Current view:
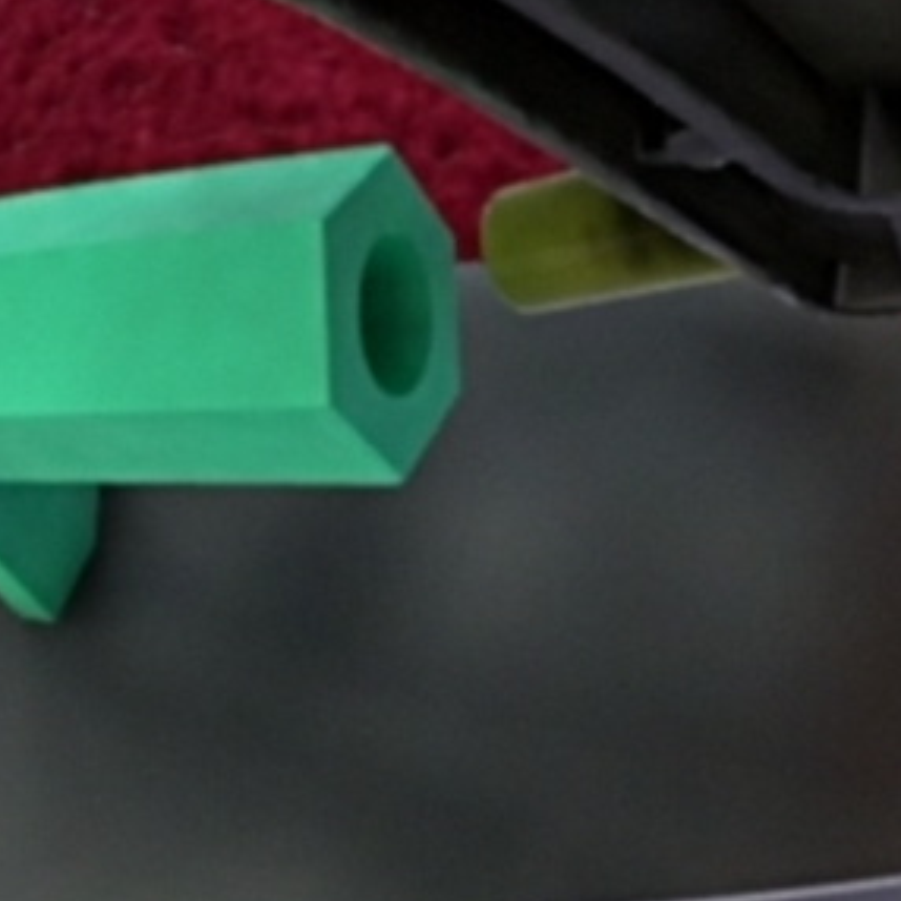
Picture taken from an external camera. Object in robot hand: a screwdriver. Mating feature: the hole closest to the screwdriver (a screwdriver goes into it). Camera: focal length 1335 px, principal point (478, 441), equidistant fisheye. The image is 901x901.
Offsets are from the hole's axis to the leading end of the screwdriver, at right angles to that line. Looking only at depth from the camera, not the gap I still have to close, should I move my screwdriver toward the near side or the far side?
Toward the near side.

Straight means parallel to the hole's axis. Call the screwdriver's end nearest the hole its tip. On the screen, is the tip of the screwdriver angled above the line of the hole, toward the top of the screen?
No

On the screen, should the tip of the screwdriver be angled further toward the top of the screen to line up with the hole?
Yes

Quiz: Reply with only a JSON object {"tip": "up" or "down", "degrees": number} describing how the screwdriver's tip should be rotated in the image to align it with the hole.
{"tip": "up", "degrees": 7}

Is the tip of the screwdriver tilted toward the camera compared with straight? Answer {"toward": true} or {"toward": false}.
{"toward": false}

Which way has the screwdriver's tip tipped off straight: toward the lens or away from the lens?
Away from the lens, by 12°.

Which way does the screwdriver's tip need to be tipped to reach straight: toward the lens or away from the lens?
Toward the lens, by 12°.

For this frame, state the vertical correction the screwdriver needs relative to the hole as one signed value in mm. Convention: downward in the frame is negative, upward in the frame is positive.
-3 mm

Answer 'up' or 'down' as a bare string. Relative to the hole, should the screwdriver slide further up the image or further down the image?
down

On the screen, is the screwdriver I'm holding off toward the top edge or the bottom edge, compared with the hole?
top
